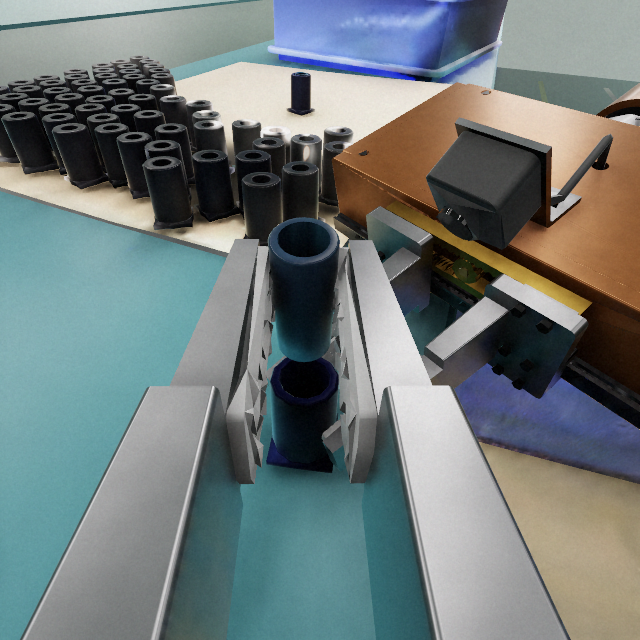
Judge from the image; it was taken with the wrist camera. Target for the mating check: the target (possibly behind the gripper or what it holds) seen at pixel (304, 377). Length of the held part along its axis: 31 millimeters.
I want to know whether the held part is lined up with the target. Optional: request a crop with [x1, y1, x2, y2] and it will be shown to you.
[140, 140, 470, 470]
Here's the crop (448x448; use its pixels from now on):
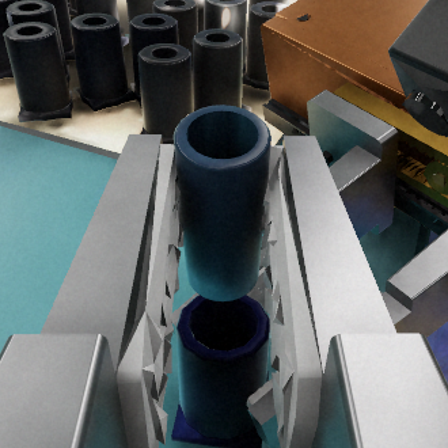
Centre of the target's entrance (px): [223, 321]
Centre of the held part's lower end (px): [222, 271]
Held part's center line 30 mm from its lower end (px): [222, 140]
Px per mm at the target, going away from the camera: 3.9
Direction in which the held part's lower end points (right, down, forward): [-0.03, 0.61, 0.79]
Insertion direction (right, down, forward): [-0.04, 0.74, 0.67]
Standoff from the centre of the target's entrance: 0.0183 m
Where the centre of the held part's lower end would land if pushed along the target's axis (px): [221, 338]
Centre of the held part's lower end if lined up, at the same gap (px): [225, 255]
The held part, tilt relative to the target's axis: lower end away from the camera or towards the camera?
Away
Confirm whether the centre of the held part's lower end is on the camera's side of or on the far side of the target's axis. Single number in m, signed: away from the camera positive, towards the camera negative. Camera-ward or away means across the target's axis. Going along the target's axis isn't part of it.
-0.0041
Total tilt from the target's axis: 11°
